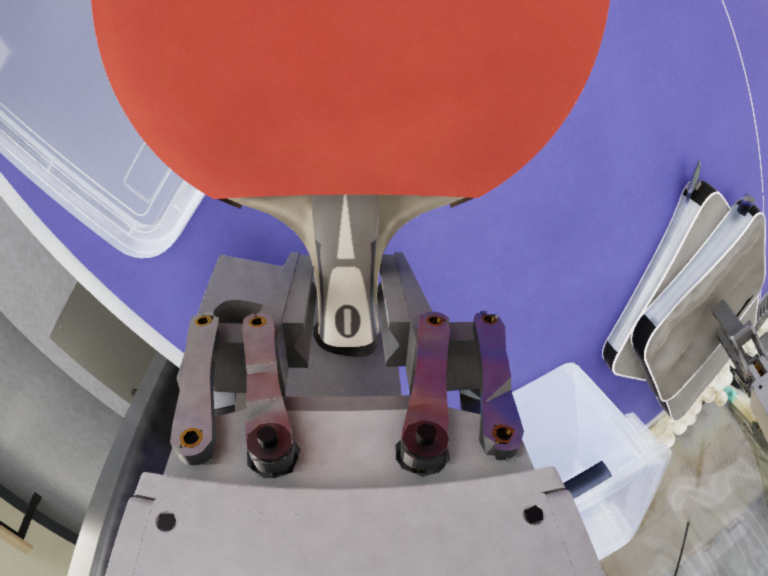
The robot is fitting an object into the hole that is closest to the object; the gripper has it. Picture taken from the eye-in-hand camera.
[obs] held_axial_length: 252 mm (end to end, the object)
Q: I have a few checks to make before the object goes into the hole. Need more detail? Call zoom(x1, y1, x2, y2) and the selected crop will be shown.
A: zoom(230, 110, 490, 370)
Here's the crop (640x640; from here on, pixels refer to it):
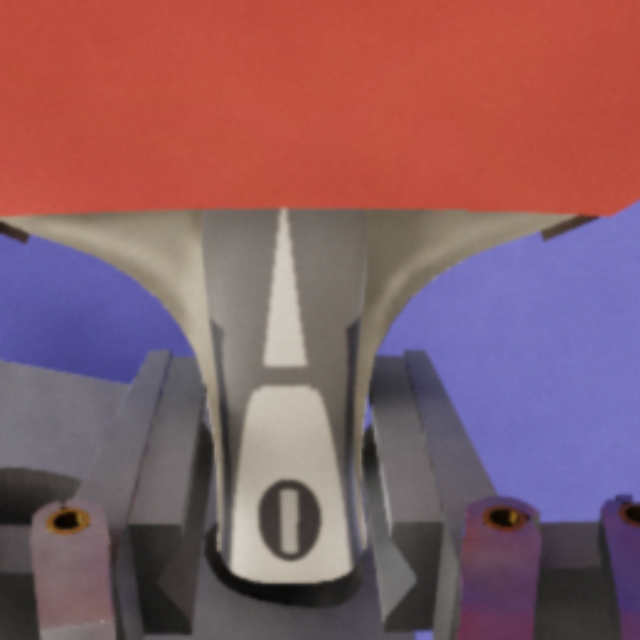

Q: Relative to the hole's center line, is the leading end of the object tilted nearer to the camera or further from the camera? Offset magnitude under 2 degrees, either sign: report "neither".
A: Further

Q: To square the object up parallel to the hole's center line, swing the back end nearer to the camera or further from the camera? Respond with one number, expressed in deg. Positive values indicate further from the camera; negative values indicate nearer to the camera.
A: +12

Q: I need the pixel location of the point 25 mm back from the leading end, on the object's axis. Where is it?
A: (289, 478)

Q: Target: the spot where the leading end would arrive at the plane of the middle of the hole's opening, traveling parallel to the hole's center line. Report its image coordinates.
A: (284, 557)

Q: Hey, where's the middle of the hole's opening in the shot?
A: (285, 557)

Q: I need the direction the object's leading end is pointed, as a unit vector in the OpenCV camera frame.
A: [-0.06, 0.62, 0.78]

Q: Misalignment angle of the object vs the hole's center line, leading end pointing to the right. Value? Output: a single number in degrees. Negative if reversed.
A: +12

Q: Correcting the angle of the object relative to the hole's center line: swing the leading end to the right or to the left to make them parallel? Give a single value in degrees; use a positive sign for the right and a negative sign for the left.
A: -12

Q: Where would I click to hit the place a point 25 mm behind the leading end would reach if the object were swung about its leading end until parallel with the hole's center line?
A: (319, 468)

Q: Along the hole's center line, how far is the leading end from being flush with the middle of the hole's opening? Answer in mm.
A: 6.4 mm

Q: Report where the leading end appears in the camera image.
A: (291, 540)
